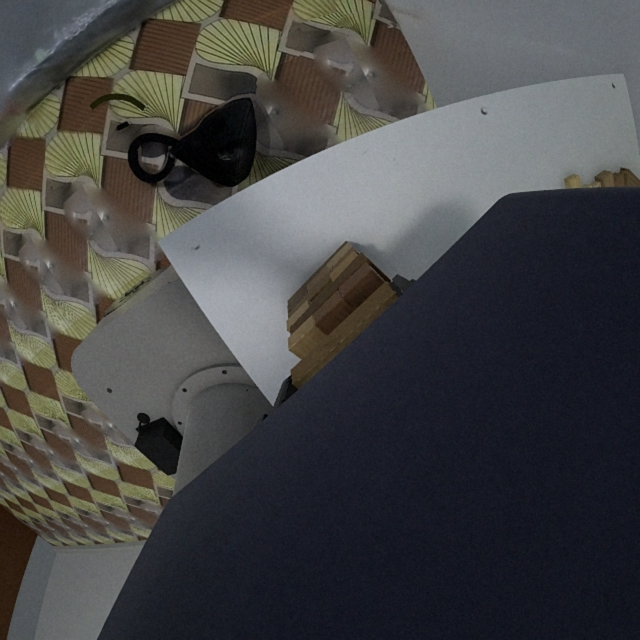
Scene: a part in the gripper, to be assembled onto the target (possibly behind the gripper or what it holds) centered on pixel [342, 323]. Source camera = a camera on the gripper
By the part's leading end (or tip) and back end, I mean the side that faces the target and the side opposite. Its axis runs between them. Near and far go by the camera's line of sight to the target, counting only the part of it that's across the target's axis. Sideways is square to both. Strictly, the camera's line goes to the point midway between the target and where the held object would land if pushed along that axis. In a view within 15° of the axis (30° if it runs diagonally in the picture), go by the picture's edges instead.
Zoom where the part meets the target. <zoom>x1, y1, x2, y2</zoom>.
<zoom>250, 260, 440, 450</zoom>
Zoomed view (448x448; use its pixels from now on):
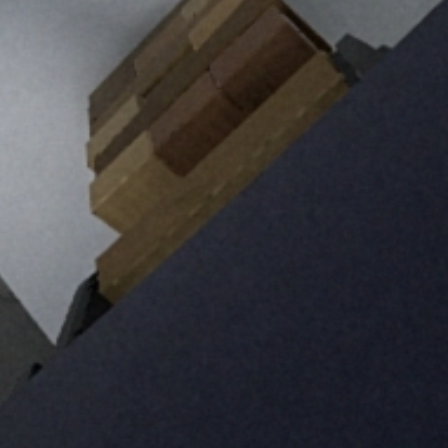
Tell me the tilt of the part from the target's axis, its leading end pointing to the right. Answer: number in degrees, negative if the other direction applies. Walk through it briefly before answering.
Leading end at (236, 188)
10 mm back along its center line: (247, 214)
If it were straight, that would be at (246, 213)
The difference has a component of 0.0 px to the left
At about 4.97 px/mm, that's 0.0 / 4.97 = 0.0 mm
Its back end leans asin(0.0 / 10) = 0° that way
So: 0
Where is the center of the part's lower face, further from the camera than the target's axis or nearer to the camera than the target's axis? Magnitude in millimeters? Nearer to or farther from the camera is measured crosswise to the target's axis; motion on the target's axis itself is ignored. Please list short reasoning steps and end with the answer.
Leading end at (236, 188), target at (218, 149)
Gap along the axis ≈ 20.9 mm
Pushed straight on, it lands at (218, 143)
Its miss has a component of 5.9 px nearer to the camera
Scale that way ≈ 3.67 px/mm
Offset = 5.9 / 3.67 = 1.6 mm
So: Nearer, 1.6 mm
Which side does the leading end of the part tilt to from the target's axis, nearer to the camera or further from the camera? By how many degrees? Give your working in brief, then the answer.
If it were straight, the part would be seen about 33° from end-on
It's seen about 34° from end-on
Its back end leans 34 - 33 = 1° further from the camera, so its leading end points nearer to the camera
So: Nearer, 1°
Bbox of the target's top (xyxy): [151, 87, 283, 206]
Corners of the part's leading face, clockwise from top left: (92, 259), (320, 47), (382, 113), (163, 307)
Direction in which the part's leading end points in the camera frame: [-0.13, -0.47, 0.87]
